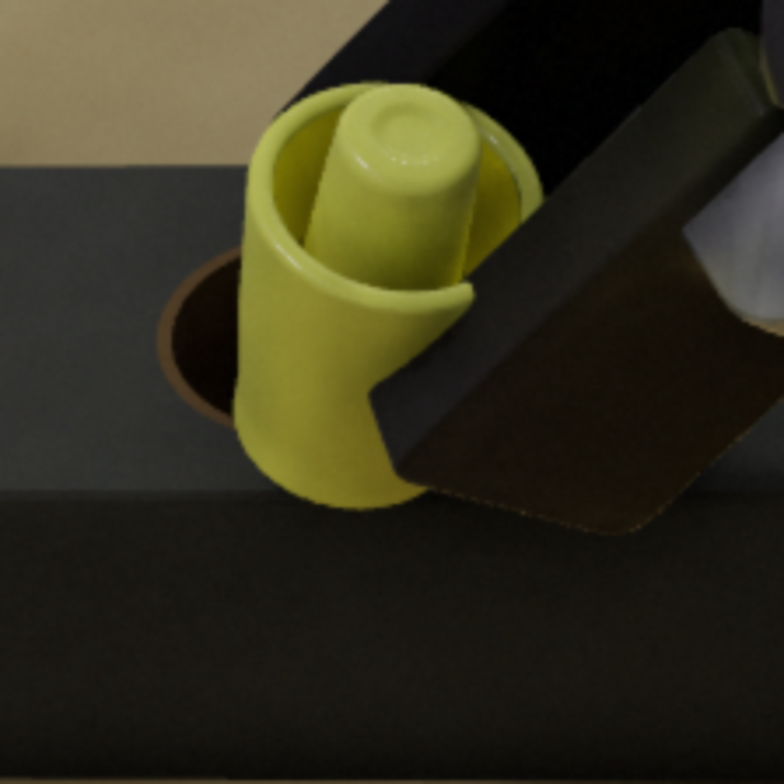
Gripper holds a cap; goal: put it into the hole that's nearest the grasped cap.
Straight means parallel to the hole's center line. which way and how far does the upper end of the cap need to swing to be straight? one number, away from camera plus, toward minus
+10°
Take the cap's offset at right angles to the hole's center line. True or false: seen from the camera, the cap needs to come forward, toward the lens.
False
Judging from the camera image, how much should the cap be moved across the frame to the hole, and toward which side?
2 mm toward the left
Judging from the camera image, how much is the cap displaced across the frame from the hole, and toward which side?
2 mm toward the right
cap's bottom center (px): [347, 418]
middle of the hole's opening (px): [317, 334]
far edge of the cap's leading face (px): [345, 328]
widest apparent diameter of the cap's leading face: 230 px
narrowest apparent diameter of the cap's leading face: 178 px
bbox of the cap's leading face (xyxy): [233, 328, 460, 509]
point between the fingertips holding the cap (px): [448, 338]
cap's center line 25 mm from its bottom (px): [403, 166]
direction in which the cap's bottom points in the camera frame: [-0.13, 0.66, 0.73]
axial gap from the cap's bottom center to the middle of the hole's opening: 4 mm
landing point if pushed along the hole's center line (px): [349, 469]
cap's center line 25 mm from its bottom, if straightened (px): [332, 117]
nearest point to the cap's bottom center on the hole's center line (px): [315, 283]
